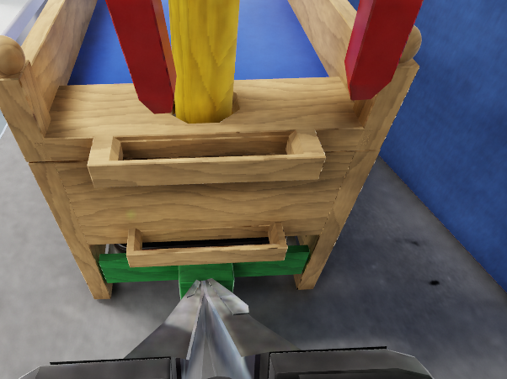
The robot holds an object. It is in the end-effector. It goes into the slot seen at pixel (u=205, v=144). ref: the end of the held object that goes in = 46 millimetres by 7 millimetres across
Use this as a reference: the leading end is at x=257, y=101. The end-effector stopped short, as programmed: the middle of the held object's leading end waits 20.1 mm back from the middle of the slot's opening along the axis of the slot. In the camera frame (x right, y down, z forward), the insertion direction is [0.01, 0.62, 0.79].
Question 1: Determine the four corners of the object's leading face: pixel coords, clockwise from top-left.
x=153, y=100, x=370, y=84, x=374, y=101, x=151, y=116

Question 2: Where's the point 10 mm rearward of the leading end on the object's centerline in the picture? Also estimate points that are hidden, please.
x=258, y=55

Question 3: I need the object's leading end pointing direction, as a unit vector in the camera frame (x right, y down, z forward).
[0.13, 0.47, 0.87]

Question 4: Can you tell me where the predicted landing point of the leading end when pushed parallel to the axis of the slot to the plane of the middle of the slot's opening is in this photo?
x=247, y=176

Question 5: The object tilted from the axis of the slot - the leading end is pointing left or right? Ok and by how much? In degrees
6.0° right

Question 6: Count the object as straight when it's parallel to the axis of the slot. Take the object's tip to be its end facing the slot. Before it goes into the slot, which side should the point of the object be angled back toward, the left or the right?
It should be angled back toward the left.

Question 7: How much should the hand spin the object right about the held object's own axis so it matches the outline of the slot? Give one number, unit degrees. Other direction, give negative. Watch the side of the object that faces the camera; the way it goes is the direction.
6.2

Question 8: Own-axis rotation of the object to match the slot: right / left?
Right

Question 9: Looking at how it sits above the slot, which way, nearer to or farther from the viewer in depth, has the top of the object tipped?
Toward the viewer

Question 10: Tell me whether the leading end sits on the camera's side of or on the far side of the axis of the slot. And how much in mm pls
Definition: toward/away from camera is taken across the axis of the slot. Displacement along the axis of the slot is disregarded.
12.2 mm to the camera's side

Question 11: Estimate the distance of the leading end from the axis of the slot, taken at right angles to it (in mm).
16.6
